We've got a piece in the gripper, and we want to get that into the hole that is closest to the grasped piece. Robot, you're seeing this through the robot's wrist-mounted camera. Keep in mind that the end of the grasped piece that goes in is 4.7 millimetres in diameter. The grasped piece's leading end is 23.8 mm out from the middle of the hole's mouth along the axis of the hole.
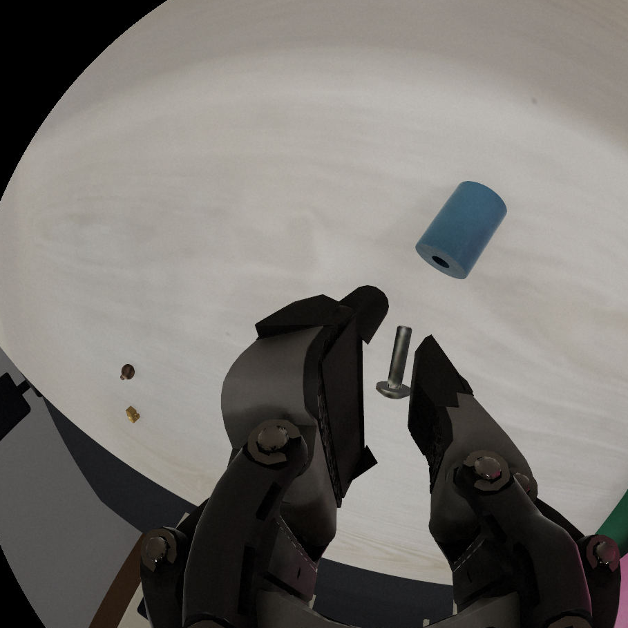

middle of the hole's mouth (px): (440,262)
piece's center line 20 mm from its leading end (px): (393,387)
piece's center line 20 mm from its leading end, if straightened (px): (371,380)
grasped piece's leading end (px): (405,326)
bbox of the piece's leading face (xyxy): [397, 325, 412, 328]
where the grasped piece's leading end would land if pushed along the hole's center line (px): (444,265)
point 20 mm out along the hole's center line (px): (407,313)
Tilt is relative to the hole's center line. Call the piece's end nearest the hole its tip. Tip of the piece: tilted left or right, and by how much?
Left by 22°
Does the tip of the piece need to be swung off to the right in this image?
Yes.
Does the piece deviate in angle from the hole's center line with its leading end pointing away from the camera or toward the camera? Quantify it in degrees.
toward, 10 deg
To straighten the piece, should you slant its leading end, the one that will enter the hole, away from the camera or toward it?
away
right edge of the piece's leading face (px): (412,328)
